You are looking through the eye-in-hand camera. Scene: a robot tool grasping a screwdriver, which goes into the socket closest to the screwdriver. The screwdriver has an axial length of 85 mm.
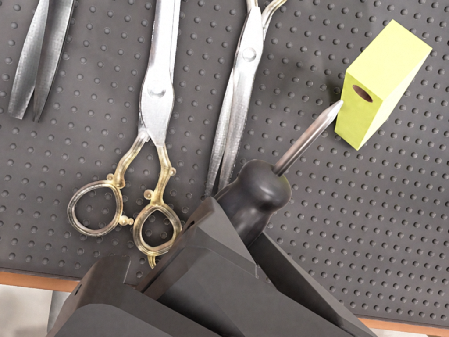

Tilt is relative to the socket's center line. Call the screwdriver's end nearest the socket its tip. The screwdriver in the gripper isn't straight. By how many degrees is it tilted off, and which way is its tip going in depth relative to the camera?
20.4°, tip toward the camera

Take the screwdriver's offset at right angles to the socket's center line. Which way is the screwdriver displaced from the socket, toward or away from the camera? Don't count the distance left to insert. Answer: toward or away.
away

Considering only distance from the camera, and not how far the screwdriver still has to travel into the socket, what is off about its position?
It is too far from the camera

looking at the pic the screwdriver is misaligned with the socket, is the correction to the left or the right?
to the right
